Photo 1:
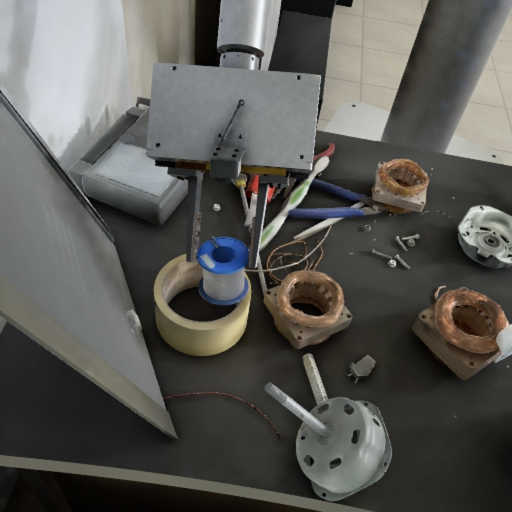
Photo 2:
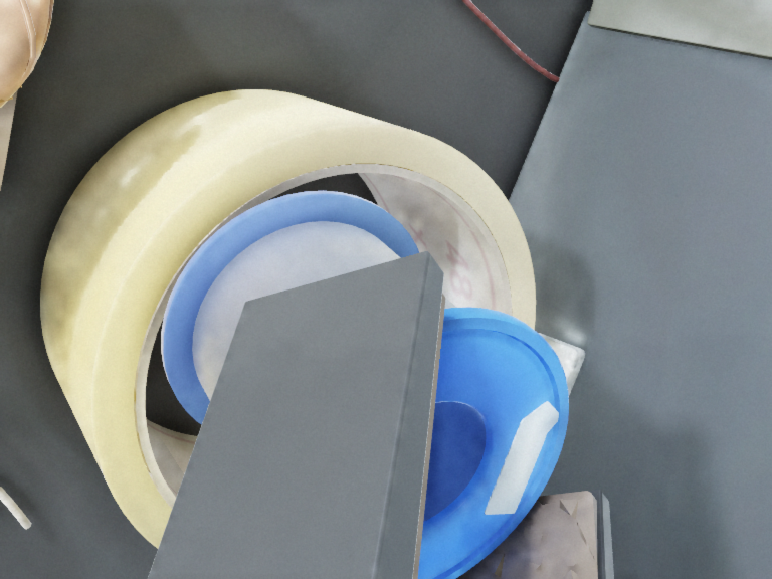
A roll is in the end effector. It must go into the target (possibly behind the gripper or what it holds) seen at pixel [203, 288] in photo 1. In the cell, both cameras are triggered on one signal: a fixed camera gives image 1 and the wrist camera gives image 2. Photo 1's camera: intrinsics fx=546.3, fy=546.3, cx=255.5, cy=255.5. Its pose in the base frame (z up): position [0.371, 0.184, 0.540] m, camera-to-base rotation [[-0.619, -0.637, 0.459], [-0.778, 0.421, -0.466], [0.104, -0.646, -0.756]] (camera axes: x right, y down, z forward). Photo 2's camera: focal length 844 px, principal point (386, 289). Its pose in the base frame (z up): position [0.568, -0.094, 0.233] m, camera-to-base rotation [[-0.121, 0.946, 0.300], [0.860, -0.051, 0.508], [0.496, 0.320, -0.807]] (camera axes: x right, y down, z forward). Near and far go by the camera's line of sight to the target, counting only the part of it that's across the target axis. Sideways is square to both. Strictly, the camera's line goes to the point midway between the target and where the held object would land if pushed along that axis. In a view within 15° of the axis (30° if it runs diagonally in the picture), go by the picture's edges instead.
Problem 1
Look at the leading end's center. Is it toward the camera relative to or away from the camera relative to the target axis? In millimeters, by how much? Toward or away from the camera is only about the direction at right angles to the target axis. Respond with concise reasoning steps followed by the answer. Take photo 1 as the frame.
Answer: Photo 1: leading end at (223, 286), target at (203, 288)
Photo 2: leading end at (300, 321), target at (345, 370)
Let g be the gap along the axis, d the offset away from photo 1's camera, and s the offset to the right in photo 1
s ≈ 20.4 mm
In photo 1 it looks 2.5 mm out along the axis: 0.6 g + 0.8 d - 0.02 s = 2.5
In photo 2 it looks -1.4 mm across the axis (down is positive): 1.0 d + 0.03 s = -1.4
Solving: g = 7.5 mm, d = -2.0 mm
=> Toward, 2.0 mm
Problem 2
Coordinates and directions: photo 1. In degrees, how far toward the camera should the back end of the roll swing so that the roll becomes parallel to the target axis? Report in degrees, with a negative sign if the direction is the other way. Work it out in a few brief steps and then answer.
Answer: Leading end at (223, 286)
30 mm back along its center line: (223, 265)
If it were straight, that would be at (225, 267)
The difference has a component of 2.8 px away from the camera
At about 0.81 px/mm, that's 2.8 / 0.81 = 3.5 mm
Its back end leans asin(3.5 / 30) = 7° that way, so its leading end points toward the camera
=> 7
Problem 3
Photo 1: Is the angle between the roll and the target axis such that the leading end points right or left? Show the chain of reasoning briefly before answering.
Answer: Leading end at (223, 286)
30 mm back along its center line: (223, 265)
If it were straight, that would be at (225, 267)
The difference has a component of 2.2 px left
At about 1.05 px/mm, that's 2.2 / 1.05 = 2.1 mm
Its back end leans asin(2.1 / 30) = 4° that way, so its leading end points right
=> Right
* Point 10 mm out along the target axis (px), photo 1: (203, 282)
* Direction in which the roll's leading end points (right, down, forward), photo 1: [-0.03, 0.73, 0.68]
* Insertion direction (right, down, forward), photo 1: [-0.10, 0.65, 0.76]
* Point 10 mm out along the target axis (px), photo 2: (369, 391)
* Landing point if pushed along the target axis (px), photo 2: (283, 307)
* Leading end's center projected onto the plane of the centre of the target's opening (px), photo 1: (223, 291)
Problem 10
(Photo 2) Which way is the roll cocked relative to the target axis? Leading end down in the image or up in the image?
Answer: Up
